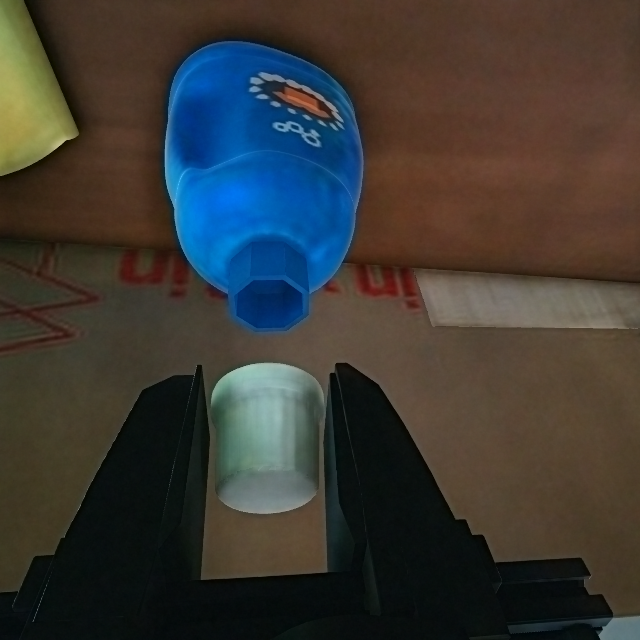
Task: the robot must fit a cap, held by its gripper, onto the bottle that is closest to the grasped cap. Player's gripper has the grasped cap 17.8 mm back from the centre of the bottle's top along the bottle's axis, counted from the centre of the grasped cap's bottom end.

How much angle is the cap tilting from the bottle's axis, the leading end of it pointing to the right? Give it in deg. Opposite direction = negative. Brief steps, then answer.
Leading end at [268, 396]
20 mm back along its center line: [268, 475]
If it were straight, that would be at [268, 478]
The difference has a component of 0.5 px to the left
At about 4.91 px/mm, that's 0.5 / 4.91 = 0.1 mm
Its tail end leans asin(0.1 / 20) = 0° that way
Final answer: 0
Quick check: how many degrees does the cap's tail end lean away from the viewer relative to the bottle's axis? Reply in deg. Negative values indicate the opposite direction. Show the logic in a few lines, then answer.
Leading end at [268, 396]
20 mm back along its center line: [268, 475]
If it were straight, that would be at [268, 478]
The difference has a component of 2.0 px toward the viewer
At about 2.11 px/mm, that's 2.0 / 2.11 = 0.9 mm
Its tail end leans asin(0.9 / 20) = 3° that way, so its leading end points away from the viewer
Final answer: -3
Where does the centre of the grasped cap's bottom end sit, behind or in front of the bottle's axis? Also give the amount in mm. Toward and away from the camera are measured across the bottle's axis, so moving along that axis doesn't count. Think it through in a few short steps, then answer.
Leading end at [268, 396], bottle at [269, 305]
Gap along the axis ≈ 17.8 mm
Pushed straight on, it lands at [268, 338]
Its miss has a component of 33.5 px away from the viewer
Scale that way ≈ 2.69 px/mm
Offset = 33.5 / 2.69 = 12.5 mm
Final answer: Behind, 12.5 mm
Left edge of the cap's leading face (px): [212, 397]
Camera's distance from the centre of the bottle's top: 11.1 cm
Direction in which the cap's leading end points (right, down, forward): [-0.08, -0.70, 0.71]
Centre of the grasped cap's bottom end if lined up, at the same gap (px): [269, 363]
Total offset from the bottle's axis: 12.5 mm
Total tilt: 3 degrees
